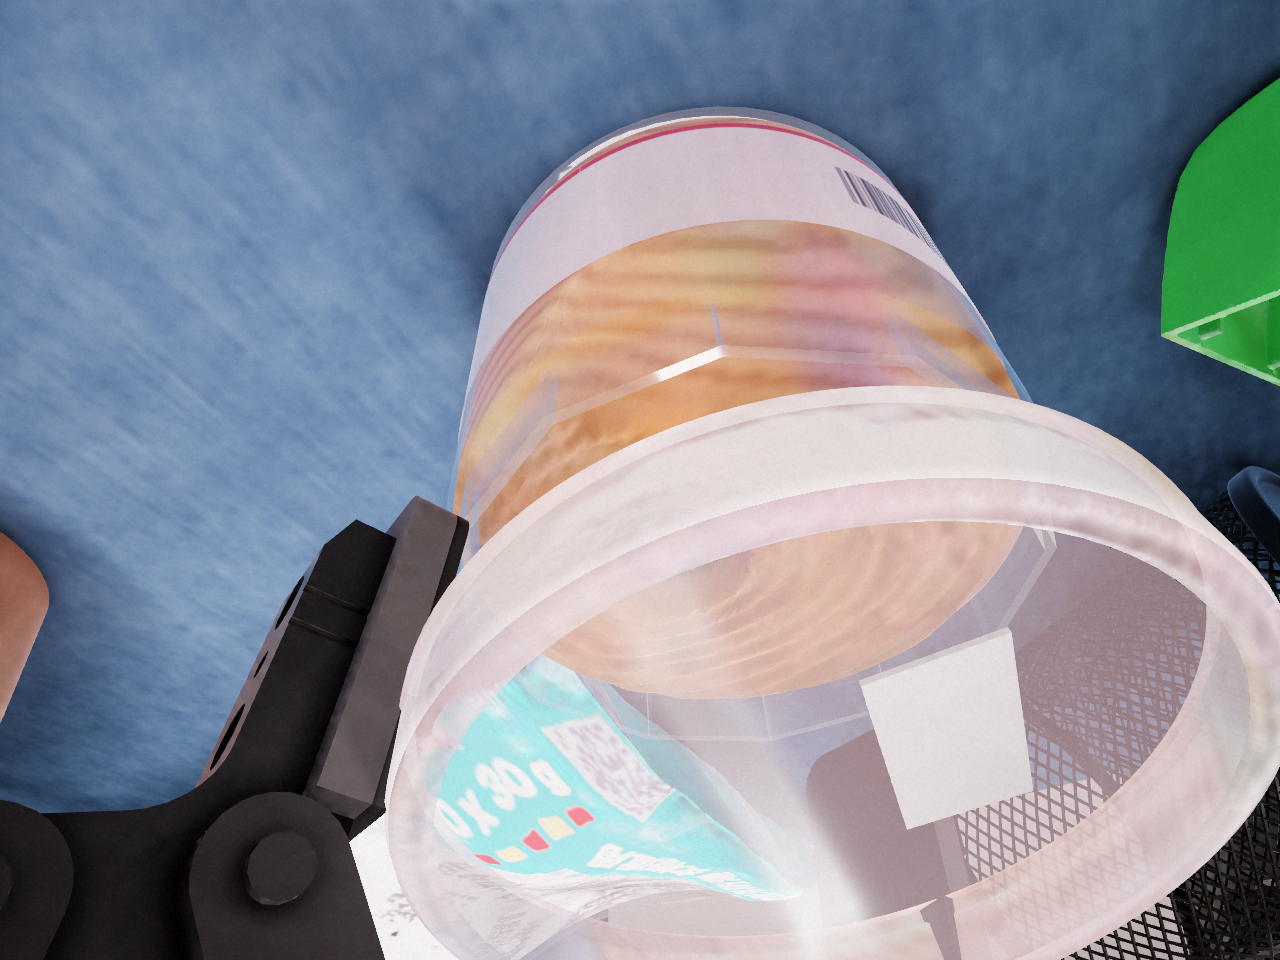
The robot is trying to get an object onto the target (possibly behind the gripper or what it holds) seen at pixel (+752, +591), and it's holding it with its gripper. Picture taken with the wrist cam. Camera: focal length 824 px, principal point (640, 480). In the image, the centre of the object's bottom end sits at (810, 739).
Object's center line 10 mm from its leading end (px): (835, 824)
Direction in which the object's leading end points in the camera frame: [-0.08, -0.57, 0.82]
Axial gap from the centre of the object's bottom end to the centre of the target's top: 24.5 mm
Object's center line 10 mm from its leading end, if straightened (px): (829, 832)
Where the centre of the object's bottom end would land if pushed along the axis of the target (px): (773, 566)

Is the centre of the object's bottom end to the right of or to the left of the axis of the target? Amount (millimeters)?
Right, 3.3 mm

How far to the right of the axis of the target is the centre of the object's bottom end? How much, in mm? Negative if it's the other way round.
3.3

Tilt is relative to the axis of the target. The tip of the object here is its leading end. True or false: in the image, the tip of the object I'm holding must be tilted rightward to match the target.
True

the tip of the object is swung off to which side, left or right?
left

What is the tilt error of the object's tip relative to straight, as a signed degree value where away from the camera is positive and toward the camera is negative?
+7°

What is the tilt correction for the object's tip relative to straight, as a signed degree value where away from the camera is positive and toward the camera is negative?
-7°

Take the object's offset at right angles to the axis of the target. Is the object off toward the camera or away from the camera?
toward the camera

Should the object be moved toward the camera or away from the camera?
away from the camera
